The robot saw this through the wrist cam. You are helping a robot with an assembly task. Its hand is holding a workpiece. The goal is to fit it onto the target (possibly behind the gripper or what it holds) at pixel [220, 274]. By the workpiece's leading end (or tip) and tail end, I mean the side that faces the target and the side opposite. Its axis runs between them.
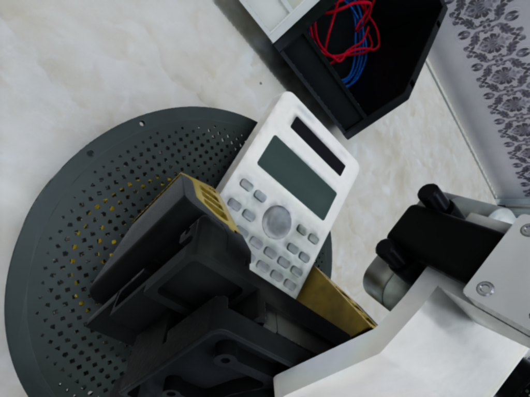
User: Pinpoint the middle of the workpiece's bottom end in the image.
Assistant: (259,232)
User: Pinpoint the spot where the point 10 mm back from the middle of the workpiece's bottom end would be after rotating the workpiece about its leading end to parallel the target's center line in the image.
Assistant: (269,234)
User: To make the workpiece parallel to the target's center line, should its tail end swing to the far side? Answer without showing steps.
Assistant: yes
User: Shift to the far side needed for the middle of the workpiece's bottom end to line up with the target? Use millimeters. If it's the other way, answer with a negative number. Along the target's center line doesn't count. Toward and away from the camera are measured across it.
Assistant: -11
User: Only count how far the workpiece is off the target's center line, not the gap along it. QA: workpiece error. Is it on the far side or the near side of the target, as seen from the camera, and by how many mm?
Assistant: Far side, 11 mm
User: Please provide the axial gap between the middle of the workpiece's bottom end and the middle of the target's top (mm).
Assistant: 12 mm
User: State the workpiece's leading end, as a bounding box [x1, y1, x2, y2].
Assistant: [117, 91, 349, 387]
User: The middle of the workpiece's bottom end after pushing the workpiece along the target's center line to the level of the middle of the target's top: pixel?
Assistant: (248,230)
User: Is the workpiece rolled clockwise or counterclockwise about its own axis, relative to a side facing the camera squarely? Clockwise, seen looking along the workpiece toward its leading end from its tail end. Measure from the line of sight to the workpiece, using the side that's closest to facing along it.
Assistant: clockwise
